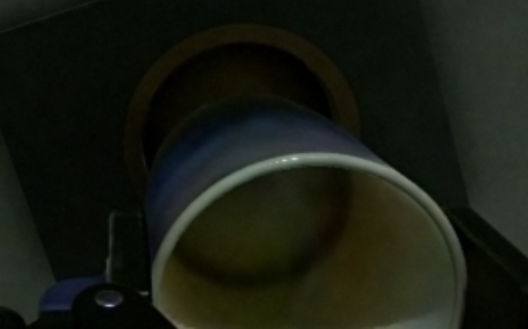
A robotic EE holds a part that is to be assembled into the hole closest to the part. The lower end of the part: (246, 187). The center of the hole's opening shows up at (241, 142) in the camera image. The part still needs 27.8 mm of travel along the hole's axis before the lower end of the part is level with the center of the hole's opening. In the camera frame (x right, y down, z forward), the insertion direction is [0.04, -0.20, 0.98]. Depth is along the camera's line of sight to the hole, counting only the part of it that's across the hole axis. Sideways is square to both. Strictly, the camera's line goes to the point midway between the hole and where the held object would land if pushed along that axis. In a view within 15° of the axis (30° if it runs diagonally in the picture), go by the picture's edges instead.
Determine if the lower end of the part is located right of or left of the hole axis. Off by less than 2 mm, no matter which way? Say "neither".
Left
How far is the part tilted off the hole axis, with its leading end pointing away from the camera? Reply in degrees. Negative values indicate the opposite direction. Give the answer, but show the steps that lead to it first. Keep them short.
Leading end at (246, 187)
50 mm back along its center line: (287, 269)
If it were straight, that would be at (279, 253)
The difference has a component of 18.4 px farther from the camera
At about 4.48 px/mm, that's 18.4 / 4.48 = 4.1 mm
Its back end leans asin(4.1 / 50) = 5° that way, so its leading end points closer to the camera
So: -5
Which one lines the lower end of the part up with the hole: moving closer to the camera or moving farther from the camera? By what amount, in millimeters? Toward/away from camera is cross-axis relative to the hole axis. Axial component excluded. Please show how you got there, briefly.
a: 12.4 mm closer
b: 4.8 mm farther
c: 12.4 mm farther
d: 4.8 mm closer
Leading end at (246, 187), hole at (241, 142)
Gap along the axis ≈ 27.8 mm
Pushed straight in, it lands at (234, 162)
Its miss has a component of 15.0 px farther from the camera
Scale that way ≈ 3.14 px/mm
Offset = 15.0 / 3.14 = 4.8 mm
So: d
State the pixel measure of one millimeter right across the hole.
3.3
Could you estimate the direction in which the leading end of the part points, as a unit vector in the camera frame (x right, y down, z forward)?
[0.00, -0.28, 0.96]
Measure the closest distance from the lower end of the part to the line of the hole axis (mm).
6.9
